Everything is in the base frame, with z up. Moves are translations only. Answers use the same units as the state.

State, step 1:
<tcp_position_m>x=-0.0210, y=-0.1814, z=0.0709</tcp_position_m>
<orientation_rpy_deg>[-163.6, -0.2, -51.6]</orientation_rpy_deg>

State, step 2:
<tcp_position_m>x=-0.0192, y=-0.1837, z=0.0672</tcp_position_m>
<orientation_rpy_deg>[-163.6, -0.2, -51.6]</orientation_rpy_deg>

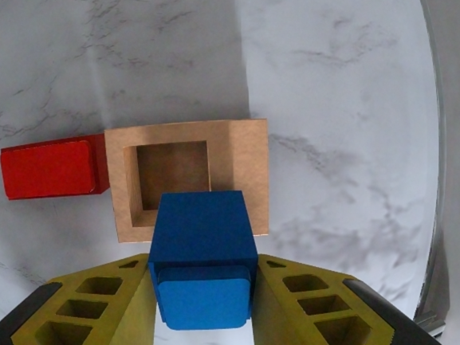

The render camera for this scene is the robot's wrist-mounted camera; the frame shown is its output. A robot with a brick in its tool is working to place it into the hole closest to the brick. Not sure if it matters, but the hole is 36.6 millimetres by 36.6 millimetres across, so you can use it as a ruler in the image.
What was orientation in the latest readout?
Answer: [-163.6, -0.2, -51.6]
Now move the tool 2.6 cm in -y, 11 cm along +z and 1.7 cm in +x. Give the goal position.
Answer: x=-0.0022, y=-0.2097, z=0.1772
